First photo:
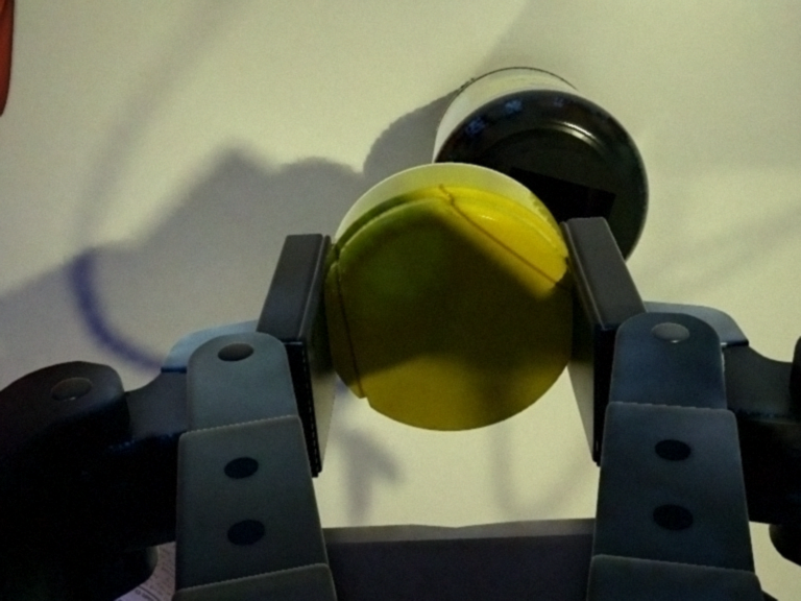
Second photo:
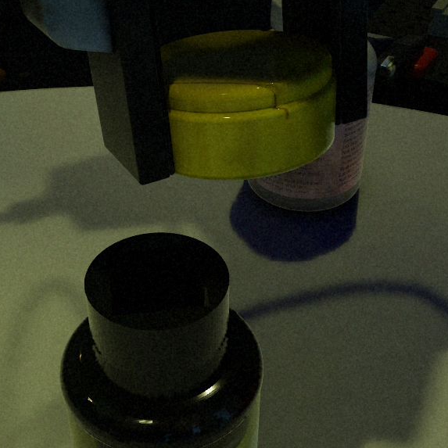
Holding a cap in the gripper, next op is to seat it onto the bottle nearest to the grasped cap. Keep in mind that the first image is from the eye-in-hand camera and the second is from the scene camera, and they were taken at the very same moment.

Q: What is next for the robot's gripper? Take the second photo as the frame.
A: Swing the cap's back end 4° right and 8° toward the camera, pivoting on its leading end. Shift the cap 17.9 mm left and 7.4 mm toward the camera. Then slide it straight on.
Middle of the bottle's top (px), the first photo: (548, 232)
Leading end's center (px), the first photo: (448, 277)
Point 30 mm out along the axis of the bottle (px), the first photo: (565, 274)
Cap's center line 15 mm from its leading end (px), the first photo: (448, 320)
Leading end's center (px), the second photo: (237, 136)
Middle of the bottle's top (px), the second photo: (156, 277)
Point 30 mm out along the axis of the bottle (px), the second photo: (150, 166)
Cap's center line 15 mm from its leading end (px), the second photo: (232, 67)
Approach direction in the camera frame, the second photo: [0.00, 0.80, 0.61]
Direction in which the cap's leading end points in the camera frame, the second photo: [0.08, 0.87, 0.48]
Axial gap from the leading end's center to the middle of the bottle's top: 32.2 mm
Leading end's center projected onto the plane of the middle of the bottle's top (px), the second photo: (234, 254)
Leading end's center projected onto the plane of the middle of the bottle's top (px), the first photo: (449, 232)
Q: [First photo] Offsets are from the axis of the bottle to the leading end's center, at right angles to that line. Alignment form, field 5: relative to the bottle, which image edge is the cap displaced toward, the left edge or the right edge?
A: Left edge
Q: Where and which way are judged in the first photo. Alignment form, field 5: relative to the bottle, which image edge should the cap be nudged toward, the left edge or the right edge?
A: Right edge
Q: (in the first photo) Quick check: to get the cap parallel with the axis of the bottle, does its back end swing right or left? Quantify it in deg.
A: Left, 1°
